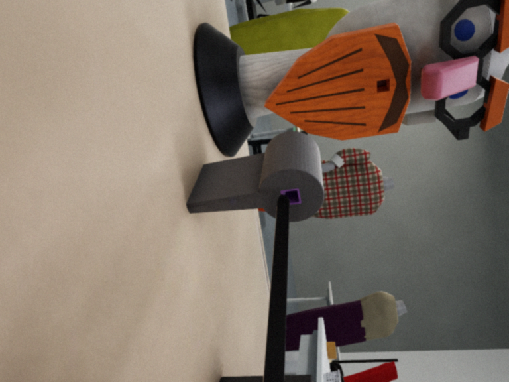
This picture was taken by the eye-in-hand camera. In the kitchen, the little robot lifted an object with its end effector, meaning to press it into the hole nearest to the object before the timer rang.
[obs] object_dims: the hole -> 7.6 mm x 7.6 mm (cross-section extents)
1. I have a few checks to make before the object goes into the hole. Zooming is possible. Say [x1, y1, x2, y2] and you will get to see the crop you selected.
[230, 150, 330, 250]
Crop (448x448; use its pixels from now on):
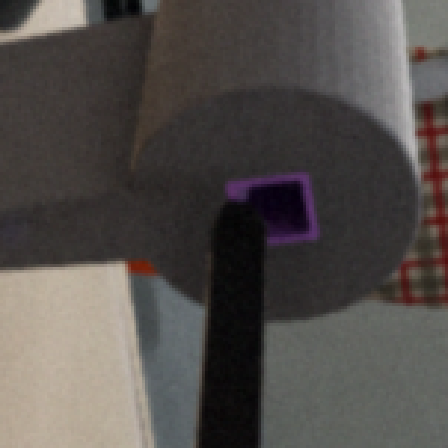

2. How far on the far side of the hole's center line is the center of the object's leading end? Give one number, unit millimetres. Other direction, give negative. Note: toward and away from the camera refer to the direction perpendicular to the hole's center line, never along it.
-2

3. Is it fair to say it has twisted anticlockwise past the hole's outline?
No

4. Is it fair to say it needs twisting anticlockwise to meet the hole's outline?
Yes

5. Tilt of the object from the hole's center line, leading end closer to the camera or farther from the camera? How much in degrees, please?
Closer, 1°

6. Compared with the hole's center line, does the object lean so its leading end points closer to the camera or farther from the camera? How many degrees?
Closer, 1°
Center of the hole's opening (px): (273, 211)
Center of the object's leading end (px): (239, 209)
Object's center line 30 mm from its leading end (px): (229, 393)
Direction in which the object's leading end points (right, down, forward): [0.10, -0.59, 0.80]
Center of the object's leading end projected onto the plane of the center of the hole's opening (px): (240, 198)
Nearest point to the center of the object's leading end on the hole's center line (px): (272, 221)
